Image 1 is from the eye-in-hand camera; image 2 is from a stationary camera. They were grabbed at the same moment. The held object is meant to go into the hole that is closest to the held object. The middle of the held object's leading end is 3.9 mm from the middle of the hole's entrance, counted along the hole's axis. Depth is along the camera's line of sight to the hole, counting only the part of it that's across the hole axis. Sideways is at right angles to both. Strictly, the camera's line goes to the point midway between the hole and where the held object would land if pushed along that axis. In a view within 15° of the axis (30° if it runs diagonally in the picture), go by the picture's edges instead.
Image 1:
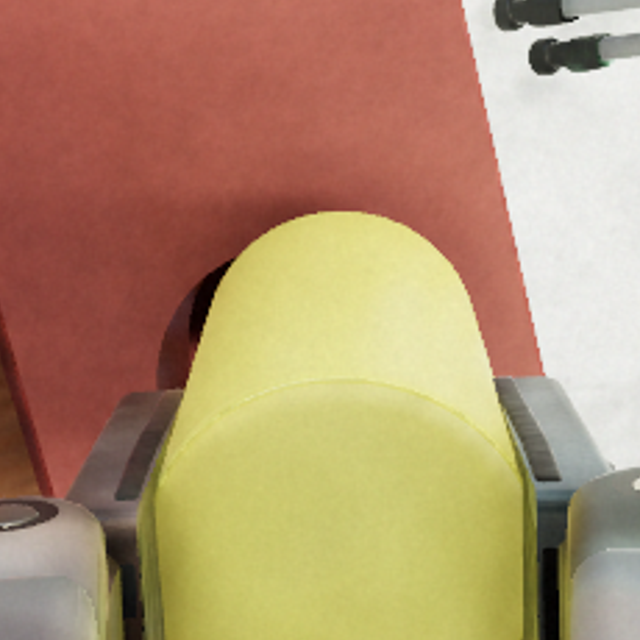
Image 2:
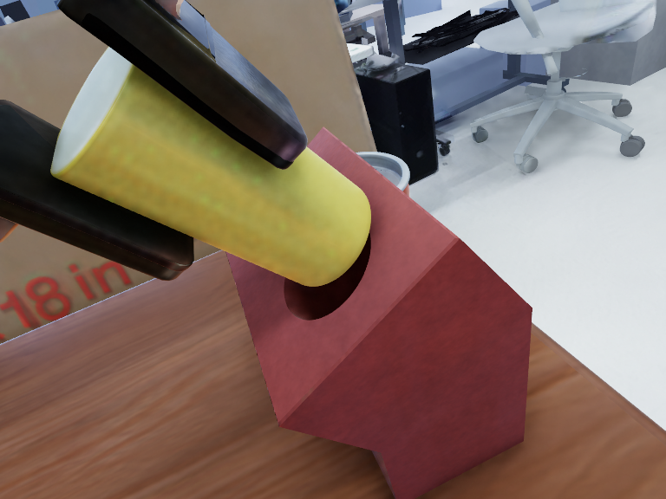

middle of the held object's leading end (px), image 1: (340, 344)
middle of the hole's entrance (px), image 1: (293, 383)
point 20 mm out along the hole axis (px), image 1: (286, 417)
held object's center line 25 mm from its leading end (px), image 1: (340, 418)
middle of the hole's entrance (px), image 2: (324, 264)
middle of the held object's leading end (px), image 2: (325, 233)
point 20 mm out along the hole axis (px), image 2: (266, 228)
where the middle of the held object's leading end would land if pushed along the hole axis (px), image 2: (335, 239)
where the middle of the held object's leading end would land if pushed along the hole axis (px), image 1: (340, 339)
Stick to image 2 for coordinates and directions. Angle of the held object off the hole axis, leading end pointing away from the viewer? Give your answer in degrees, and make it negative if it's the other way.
+7
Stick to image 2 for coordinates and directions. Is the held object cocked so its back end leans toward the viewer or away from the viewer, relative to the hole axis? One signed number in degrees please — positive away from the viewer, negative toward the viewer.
-7
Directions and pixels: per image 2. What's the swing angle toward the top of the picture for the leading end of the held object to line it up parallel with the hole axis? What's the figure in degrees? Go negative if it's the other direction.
-3
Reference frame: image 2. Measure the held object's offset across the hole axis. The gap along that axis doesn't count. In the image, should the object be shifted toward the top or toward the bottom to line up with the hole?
Toward the bottom
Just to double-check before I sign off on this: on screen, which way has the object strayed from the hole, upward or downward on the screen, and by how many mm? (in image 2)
Upward, 7.0 mm
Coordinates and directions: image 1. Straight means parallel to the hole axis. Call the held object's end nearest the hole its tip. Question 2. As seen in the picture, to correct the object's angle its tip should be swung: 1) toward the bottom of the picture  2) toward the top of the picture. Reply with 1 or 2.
1
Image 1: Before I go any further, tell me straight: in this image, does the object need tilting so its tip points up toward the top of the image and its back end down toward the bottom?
No
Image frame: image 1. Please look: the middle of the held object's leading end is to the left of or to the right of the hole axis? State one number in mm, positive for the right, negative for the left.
+5.3
